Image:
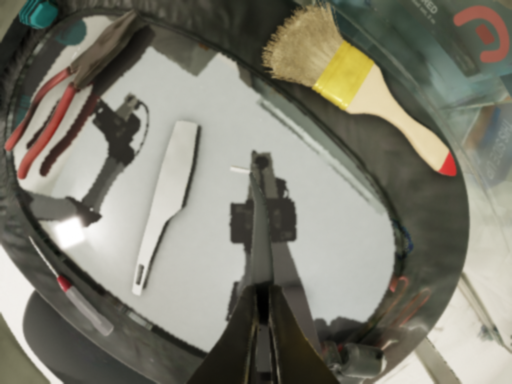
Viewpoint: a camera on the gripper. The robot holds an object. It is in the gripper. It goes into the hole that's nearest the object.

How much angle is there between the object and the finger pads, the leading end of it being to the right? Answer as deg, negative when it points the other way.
0

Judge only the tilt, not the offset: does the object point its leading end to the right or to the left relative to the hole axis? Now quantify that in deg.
1 deg right

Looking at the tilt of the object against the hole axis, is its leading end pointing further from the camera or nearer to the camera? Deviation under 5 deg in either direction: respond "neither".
neither
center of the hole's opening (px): (271, 376)
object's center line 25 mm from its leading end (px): (263, 338)
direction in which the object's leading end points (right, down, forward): [0.03, 0.99, 0.16]
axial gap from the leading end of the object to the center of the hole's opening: 6.4 mm
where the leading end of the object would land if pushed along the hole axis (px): (264, 377)
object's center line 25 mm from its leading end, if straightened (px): (264, 338)
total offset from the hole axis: 4.2 mm
